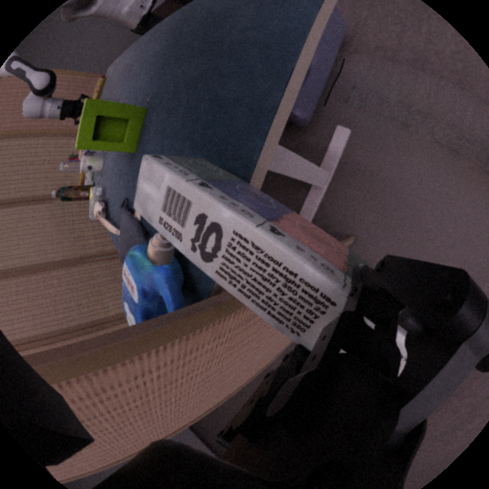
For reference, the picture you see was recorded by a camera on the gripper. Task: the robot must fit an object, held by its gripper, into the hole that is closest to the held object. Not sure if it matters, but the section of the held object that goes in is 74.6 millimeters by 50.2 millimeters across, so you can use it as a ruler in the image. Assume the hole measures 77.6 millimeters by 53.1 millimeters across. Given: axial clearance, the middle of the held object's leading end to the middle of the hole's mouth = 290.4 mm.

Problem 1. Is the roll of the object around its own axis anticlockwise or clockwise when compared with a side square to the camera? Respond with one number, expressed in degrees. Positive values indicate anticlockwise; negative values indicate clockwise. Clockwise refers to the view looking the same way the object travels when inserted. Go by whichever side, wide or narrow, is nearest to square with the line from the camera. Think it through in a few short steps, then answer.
Across its leading end, its midline runs from (161, 201) to (175, 155)
Square to the camera, that would run from (154, 200) to (183, 158)
So it's rolled about 26° anticlockwise
Answer: 26
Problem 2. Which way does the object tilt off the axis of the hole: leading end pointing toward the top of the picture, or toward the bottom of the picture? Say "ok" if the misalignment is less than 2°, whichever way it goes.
Up
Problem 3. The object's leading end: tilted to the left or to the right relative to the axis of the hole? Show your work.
Leading end at (168, 179)
50 mm back along its center line: (204, 204)
If it were straight, that would be at (196, 199)
The difference has a component of 8.9 px to the right
At about 1.15 px/mm, that's 8.9 / 1.15 = 7.7 mm
Its back end leans asin(7.7 / 50) = 9° that way, so its leading end points to the left
Answer: Left
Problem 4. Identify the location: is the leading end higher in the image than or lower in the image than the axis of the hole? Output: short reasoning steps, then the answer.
Leading end at (168, 179), hole at (111, 129)
Gap along the axis ≈ 290.4 mm
Pushed straight in, it lands at (110, 139)
Its miss has a component of 8.9 px toward the bottom of the picture
Scale that way ≈ 0.45 px/mm
Offset = 8.9 / 0.45 = 19.8 mm
Answer: Lower
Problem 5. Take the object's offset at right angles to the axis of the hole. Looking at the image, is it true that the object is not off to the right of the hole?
Yes
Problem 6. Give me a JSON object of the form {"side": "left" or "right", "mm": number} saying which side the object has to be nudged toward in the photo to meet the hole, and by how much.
{"side": "right", "mm": 6.7}
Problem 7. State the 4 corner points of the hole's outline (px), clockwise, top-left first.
(96, 114), (131, 119), (125, 143), (91, 140)
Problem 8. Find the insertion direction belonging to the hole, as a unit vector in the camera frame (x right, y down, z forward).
[-0.69, -0.53, 0.50]
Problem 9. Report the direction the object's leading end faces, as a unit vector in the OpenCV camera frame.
[-0.78, -0.56, 0.27]
